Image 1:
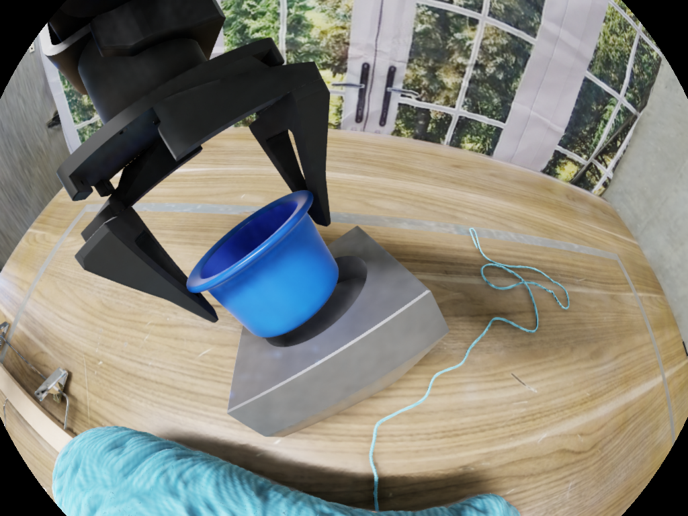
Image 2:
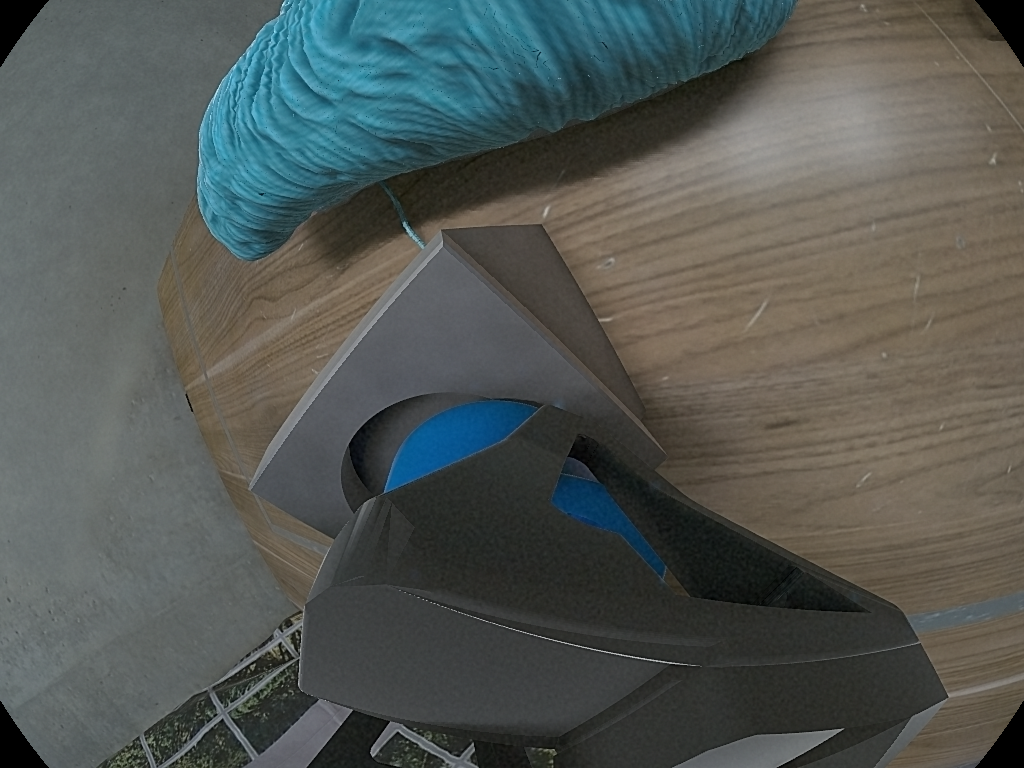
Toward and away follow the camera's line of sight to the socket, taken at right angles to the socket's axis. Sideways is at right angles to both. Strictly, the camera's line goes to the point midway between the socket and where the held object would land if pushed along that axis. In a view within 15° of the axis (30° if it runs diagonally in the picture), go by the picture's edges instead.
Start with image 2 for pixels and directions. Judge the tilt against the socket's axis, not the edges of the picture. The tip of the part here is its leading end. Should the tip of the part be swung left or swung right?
It should be swung left.
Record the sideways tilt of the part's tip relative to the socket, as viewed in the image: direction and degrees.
Right, 5°
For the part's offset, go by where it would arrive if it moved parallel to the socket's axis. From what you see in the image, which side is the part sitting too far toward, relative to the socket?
The right
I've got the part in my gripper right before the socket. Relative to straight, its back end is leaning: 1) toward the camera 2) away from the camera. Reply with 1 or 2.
1
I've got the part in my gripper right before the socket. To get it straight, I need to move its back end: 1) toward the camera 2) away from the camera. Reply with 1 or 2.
2
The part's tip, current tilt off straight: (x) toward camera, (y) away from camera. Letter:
y
